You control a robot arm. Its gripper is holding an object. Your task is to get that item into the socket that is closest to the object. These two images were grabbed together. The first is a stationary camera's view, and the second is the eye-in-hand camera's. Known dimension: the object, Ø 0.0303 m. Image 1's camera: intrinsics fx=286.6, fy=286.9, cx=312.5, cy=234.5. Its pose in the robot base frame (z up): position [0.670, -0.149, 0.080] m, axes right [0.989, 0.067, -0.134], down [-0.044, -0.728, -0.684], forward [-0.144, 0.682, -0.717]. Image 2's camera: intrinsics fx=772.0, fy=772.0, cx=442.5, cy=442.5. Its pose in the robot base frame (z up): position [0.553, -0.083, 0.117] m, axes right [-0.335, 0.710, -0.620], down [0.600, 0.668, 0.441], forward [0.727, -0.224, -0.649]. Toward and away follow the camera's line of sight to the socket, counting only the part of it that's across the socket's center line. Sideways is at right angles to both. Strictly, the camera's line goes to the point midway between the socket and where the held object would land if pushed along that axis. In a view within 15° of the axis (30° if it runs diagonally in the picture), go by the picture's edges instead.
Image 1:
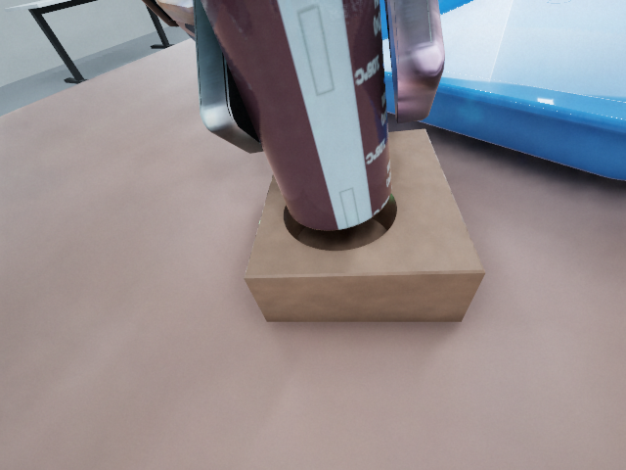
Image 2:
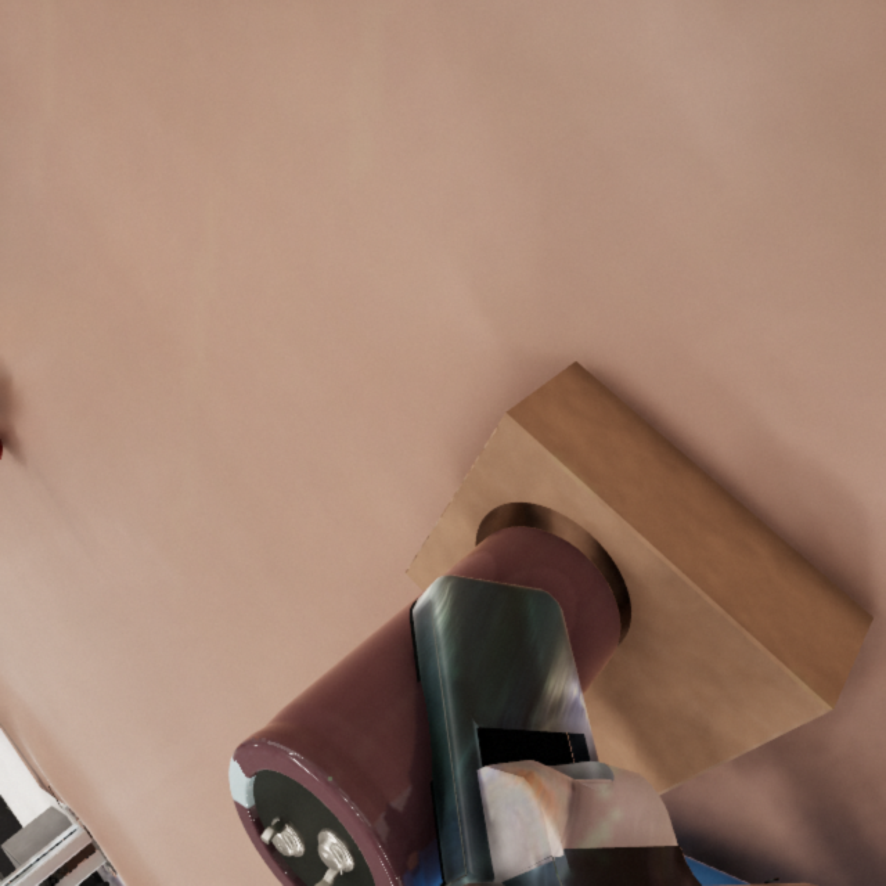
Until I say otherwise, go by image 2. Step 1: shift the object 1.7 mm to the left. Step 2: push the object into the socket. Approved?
Not yet. Swing the object's tail end 6° further from the camera, pivoting on its leading end. Then make that move, and guide it straight in.
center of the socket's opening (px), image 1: (338, 207)
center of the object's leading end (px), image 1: (338, 194)
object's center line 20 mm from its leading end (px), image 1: (323, 131)
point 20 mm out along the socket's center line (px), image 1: (332, 146)
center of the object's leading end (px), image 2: (544, 599)
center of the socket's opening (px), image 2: (548, 581)
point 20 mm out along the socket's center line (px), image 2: (484, 647)
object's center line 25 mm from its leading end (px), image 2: (466, 680)
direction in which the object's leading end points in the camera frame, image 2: [0.58, -0.37, 0.72]
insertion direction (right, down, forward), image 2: [0.62, -0.44, 0.65]
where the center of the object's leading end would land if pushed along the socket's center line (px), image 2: (554, 588)
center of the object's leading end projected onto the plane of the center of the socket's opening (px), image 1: (339, 203)

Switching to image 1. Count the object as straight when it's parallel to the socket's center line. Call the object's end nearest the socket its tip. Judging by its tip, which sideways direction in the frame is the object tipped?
Right

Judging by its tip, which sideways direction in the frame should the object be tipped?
Left
